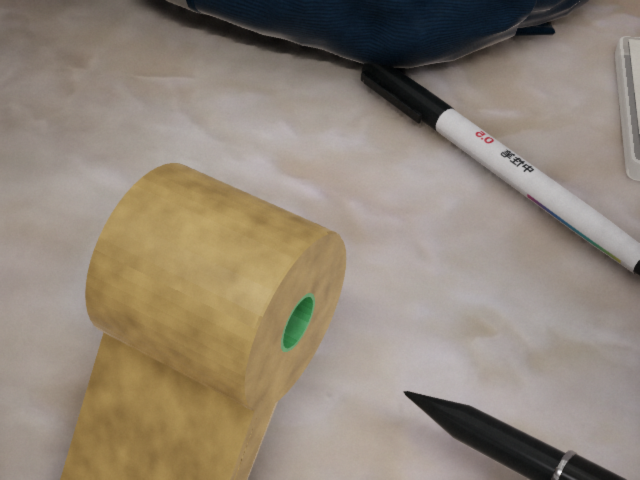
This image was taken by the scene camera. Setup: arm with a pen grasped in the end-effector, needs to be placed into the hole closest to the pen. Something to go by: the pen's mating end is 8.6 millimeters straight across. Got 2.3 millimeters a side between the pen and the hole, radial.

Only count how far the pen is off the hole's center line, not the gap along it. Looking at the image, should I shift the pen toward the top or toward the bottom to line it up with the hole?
Shift it toward the top of the image.
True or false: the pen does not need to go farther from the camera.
True
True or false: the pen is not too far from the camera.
False
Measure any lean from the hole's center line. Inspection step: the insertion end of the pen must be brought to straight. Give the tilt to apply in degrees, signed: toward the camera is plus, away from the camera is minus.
9°
